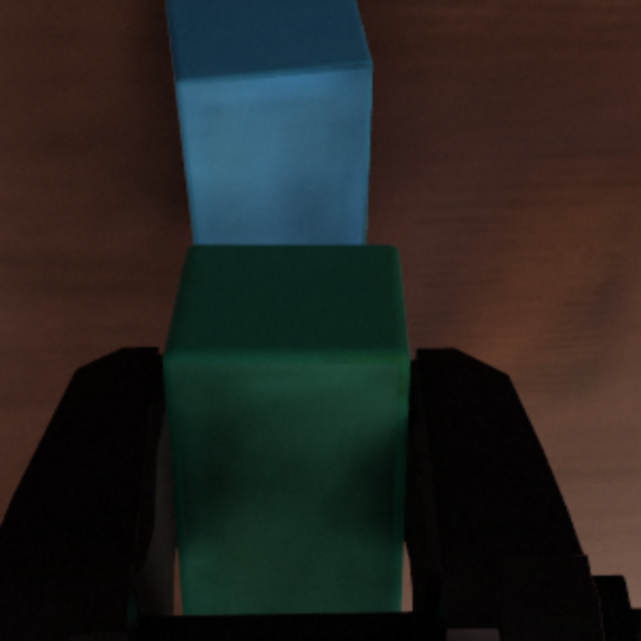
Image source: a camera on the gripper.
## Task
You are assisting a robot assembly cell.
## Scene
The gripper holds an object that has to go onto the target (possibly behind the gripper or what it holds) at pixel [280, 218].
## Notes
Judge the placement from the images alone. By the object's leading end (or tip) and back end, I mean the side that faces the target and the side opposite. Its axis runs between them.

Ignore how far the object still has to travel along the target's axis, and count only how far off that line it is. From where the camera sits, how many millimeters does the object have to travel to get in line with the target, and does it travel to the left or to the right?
3.2 mm, to the right
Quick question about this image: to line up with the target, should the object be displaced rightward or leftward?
It should be displaced rightward.
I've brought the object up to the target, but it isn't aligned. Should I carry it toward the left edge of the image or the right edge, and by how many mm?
The right edge, 3.2 mm
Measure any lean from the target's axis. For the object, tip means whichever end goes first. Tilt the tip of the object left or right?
Left
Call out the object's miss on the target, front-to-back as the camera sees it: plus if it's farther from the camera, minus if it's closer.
+6.8 mm
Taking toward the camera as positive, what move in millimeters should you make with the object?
6.8 mm
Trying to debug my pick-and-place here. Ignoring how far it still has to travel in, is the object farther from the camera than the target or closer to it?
Farther
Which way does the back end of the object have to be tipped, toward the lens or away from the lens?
Away from the lens
